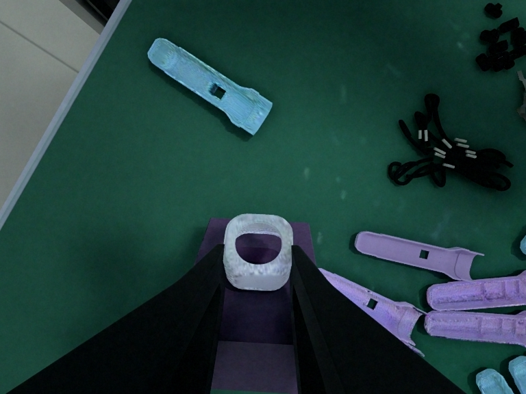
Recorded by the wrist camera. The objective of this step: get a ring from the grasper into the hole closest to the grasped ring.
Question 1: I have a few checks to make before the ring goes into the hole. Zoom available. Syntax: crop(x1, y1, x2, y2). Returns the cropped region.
crop(210, 190, 350, 330)
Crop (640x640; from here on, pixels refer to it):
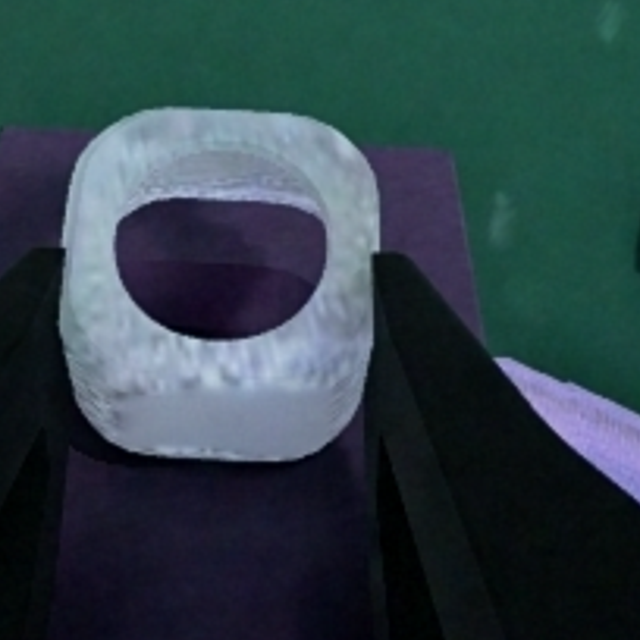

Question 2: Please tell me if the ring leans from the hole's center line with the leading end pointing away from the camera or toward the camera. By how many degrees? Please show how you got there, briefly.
If it were straight, the ring would be seen about 48° from end-on
It's seen about 24° from end-on
Its rear end leans 48 - 24 = 24° toward the camera, so its leading end points away from the camera
Final answer: away, 24°

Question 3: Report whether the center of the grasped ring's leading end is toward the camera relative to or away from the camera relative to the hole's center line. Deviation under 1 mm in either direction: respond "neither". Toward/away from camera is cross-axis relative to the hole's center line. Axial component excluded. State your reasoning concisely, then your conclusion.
Leading end at (220, 315), hole at (198, 356)
Gap along the axis ≈ 11.3 mm
Pushed straight in, it lands at (216, 406)
Its miss has a component of 49.3 px toward the camera
Scale that way ≈ 7.41 px/mm
Offset = 49.3 / 7.41 = 6.7 mm
Final answer: toward
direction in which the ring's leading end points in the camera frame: [-0.02, 0.59, 0.81]
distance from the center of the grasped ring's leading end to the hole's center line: 6.9 mm
